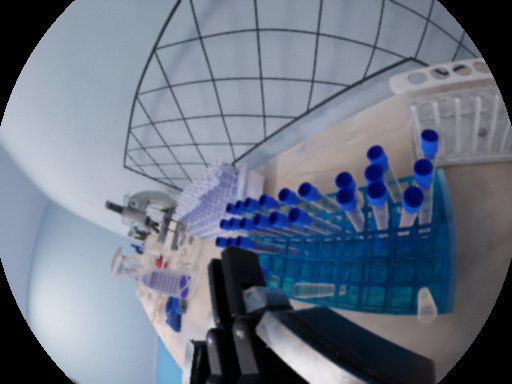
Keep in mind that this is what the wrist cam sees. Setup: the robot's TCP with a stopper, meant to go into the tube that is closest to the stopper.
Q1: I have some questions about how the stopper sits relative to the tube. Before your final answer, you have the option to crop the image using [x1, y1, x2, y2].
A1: [230, 220, 330, 320]
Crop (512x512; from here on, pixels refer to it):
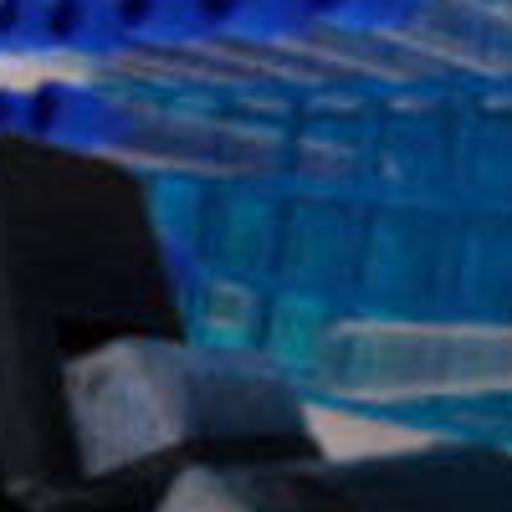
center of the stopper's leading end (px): [167, 279]
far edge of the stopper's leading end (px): [143, 278]
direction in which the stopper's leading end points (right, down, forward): [0.78, 0.53, 0.35]
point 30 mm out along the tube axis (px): [200, 356]
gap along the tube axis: 34.7 mm
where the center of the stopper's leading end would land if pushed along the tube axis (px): [337, 298]
